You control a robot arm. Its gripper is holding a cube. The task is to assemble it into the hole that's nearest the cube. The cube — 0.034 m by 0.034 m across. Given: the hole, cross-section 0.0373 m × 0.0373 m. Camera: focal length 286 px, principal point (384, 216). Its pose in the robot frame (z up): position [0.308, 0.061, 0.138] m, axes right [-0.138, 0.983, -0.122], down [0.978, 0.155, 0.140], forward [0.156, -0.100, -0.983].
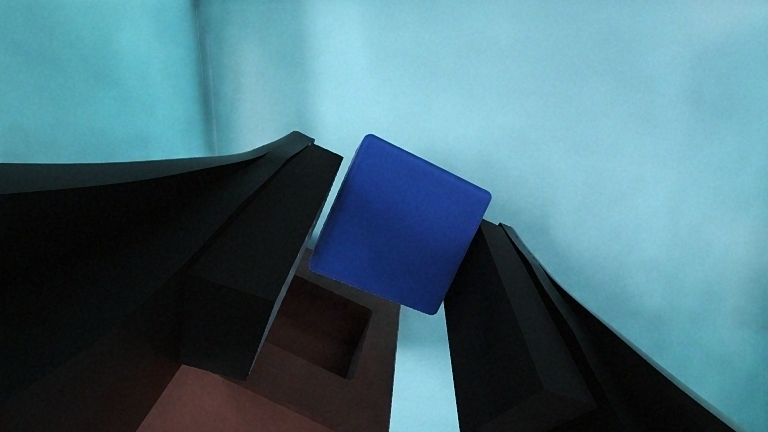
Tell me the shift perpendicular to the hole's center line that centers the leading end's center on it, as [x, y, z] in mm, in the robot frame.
[-2.9, -10.5, -1.2]
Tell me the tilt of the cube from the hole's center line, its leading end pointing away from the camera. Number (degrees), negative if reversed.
-6
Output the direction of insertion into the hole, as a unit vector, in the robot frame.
[0.96, -0.27, 0.00]
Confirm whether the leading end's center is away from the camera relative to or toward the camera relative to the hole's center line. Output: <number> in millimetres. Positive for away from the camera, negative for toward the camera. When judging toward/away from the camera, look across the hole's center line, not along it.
-2
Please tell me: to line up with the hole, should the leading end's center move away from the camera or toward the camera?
Away
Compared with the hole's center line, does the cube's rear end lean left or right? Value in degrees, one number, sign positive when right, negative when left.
1
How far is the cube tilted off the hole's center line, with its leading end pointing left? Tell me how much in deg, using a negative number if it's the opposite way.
1
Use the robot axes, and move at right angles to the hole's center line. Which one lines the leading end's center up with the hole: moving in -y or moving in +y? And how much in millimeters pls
-y, 10 mm
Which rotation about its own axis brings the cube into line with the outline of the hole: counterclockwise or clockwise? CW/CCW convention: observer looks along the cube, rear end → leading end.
Clockwise
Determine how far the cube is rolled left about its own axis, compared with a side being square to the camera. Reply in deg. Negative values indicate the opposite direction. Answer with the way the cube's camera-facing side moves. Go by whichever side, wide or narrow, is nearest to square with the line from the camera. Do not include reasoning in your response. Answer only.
-13
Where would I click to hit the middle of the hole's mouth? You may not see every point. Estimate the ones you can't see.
(310, 313)
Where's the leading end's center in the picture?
(367, 272)
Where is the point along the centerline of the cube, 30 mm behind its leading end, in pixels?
(410, 178)
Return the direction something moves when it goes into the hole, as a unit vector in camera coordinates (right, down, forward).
[-0.40, 0.90, 0.18]
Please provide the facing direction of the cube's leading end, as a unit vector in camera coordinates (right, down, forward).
[-0.41, 0.91, 0.07]
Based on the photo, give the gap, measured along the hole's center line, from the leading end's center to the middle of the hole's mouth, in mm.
21 mm
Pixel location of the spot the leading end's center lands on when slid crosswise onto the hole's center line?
(335, 255)
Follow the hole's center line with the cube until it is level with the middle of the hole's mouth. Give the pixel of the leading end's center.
(341, 331)
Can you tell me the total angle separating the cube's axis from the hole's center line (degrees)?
6°
